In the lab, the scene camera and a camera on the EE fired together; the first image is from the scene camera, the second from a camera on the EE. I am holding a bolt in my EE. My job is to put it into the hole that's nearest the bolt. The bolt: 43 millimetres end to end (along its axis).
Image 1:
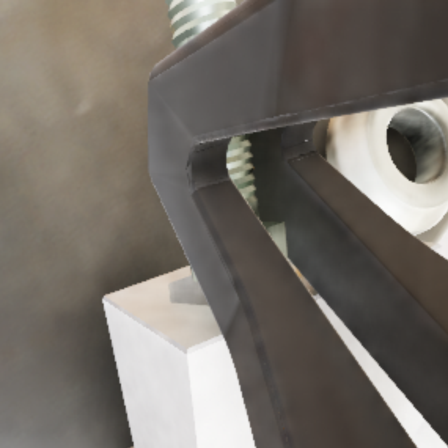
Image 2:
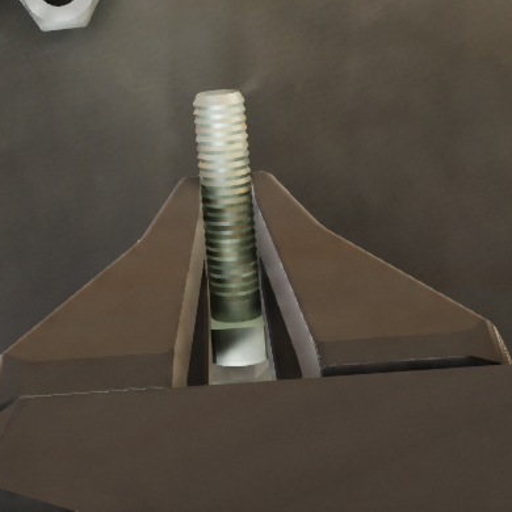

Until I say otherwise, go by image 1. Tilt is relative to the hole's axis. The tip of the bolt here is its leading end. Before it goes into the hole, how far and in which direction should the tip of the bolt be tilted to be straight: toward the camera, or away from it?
6° away from the camera

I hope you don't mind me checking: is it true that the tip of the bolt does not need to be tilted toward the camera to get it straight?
Yes

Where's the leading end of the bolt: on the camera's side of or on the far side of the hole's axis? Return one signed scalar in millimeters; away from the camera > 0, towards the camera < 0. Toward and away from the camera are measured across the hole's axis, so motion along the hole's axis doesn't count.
-2

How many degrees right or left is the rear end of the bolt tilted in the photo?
5° left.

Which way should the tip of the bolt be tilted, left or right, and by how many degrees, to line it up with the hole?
Left, 5 degrees

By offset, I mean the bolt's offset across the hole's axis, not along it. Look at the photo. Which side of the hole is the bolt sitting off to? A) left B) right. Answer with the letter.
B

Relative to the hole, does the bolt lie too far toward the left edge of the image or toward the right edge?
It lies too far toward the right edge.

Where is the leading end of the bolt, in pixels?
(236, 270)

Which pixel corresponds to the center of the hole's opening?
(213, 286)

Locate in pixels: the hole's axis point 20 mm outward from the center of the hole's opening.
(204, 153)

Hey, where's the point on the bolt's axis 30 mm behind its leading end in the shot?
(206, 44)

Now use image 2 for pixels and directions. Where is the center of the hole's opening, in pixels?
(228, 358)

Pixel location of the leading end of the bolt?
(240, 352)

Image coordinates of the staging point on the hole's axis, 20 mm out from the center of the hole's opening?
(219, 246)

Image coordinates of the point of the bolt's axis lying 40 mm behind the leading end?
(219, 111)

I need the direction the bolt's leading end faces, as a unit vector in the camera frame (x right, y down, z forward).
[0.09, 0.99, 0.07]

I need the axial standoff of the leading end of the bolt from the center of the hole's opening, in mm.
3 mm

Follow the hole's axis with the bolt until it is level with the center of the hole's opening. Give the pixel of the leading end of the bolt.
(241, 368)

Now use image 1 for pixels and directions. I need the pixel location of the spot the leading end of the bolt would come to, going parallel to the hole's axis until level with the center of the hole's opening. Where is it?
(237, 287)

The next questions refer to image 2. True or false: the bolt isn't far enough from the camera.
True
